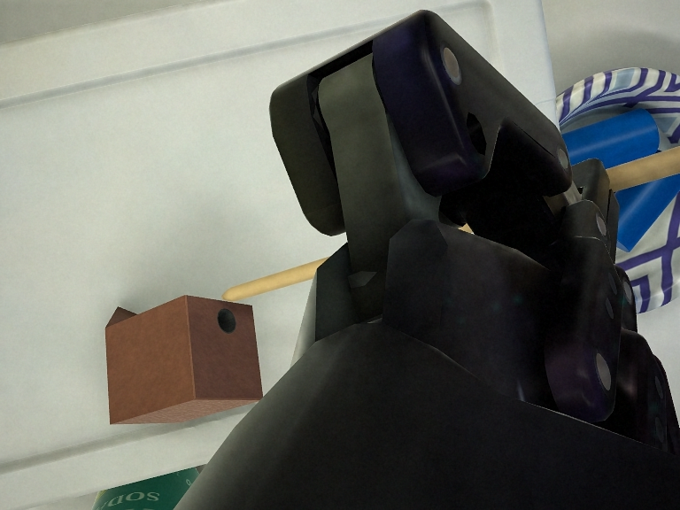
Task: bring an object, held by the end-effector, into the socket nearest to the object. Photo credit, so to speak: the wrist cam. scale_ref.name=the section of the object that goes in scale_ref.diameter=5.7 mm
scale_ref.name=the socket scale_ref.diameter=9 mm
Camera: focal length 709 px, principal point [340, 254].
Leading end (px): [223, 297]
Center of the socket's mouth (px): [226, 320]
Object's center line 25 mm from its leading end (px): [270, 283]
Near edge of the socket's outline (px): [219, 324]

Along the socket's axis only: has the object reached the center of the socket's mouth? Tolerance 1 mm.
No
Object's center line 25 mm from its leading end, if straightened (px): [271, 278]
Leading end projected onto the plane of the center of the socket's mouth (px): [212, 301]

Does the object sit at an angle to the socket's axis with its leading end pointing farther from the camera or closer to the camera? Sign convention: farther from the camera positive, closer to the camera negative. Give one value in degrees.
4

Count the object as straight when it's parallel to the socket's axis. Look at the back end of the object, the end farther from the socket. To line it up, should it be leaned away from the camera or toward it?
Away

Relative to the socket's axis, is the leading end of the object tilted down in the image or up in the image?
Up

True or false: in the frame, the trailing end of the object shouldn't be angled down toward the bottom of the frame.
True

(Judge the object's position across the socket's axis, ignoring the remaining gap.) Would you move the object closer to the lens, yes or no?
No

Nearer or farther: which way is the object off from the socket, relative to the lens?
Nearer
